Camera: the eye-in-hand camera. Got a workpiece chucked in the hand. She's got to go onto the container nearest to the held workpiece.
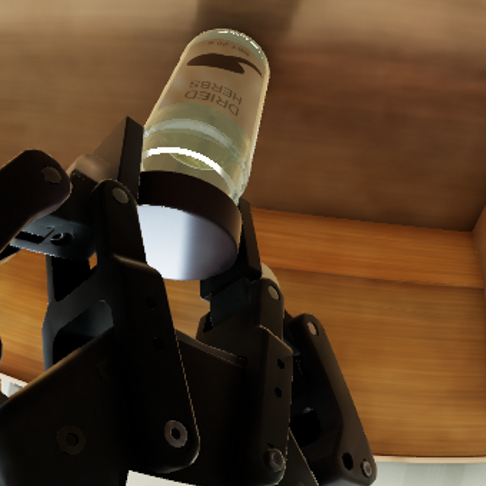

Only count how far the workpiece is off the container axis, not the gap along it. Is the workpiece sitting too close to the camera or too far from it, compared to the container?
Too far

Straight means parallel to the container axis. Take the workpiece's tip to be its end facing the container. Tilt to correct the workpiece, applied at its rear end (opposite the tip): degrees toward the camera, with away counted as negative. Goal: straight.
6°

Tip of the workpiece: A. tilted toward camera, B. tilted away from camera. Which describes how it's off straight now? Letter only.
A

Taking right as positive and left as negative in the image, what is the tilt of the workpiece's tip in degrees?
-6°

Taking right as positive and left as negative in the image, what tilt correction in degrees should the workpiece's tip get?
6°
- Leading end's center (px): (172, 215)
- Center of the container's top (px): (180, 193)
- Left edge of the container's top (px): (125, 173)
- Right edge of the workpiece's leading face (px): (238, 232)
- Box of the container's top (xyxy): [124, 147, 238, 232]
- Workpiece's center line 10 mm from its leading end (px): (166, 241)
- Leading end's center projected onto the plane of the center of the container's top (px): (179, 196)
